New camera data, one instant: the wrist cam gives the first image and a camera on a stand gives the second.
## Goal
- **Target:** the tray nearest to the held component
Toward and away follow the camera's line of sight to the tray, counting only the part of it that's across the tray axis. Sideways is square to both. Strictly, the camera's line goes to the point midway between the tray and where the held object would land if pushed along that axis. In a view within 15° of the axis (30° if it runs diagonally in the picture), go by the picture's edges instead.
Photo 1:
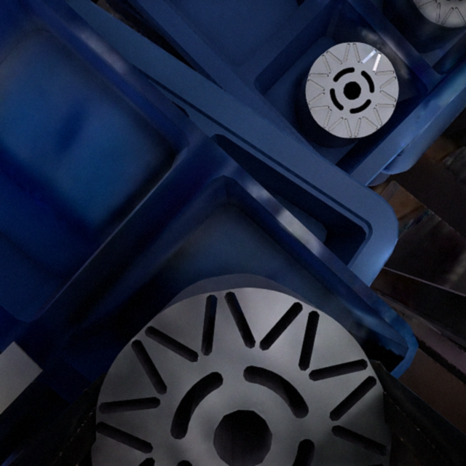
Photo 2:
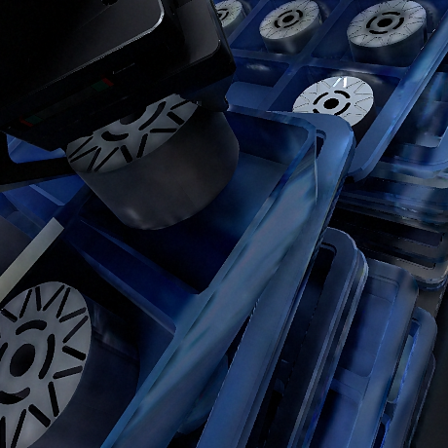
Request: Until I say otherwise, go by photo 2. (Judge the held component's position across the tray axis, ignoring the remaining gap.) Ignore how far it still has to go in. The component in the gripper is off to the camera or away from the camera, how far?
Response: To the camera, 3.8 mm.

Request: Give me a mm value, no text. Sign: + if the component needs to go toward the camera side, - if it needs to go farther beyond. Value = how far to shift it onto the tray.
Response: -3.8

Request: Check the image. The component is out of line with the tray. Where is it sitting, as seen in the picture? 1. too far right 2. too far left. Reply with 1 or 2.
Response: 2

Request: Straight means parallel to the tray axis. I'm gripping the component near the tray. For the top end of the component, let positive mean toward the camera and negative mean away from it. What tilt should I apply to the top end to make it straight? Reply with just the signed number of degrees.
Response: 5.5

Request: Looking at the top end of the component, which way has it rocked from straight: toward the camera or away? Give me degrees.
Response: Away from the camera, 5.5°
